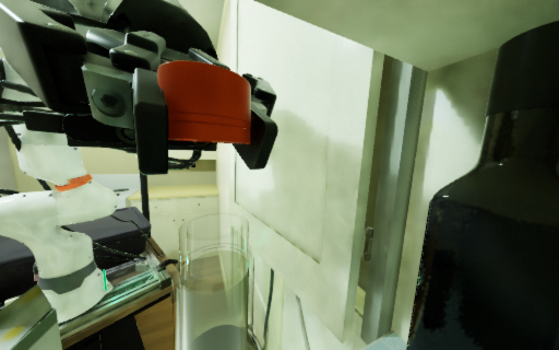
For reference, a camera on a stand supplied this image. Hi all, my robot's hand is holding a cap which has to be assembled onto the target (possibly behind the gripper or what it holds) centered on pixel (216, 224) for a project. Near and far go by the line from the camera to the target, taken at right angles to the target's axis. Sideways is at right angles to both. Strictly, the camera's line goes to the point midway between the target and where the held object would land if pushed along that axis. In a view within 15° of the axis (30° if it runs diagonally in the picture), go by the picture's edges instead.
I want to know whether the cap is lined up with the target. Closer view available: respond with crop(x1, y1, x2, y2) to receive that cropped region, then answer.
crop(90, 0, 370, 280)
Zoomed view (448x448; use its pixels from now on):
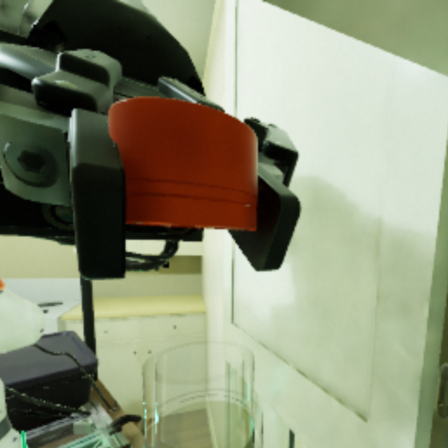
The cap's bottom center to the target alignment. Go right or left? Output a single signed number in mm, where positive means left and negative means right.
-2
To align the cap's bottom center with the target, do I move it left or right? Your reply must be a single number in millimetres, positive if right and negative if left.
+2
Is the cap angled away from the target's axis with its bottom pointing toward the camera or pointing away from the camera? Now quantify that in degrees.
Away, 2 degrees
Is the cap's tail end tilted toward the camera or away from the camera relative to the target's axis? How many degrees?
Toward, 2 degrees
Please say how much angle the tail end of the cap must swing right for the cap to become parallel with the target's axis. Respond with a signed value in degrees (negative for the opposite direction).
0
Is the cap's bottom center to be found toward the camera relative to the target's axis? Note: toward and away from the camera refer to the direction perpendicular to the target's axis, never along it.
No
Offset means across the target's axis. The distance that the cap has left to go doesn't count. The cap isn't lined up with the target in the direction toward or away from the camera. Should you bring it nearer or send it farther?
Nearer
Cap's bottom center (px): (191, 227)
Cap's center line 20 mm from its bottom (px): (190, 140)
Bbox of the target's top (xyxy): [142, 340, 254, 385]
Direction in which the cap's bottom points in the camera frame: [-0.05, 0.99, 0.16]
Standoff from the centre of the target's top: 33 mm
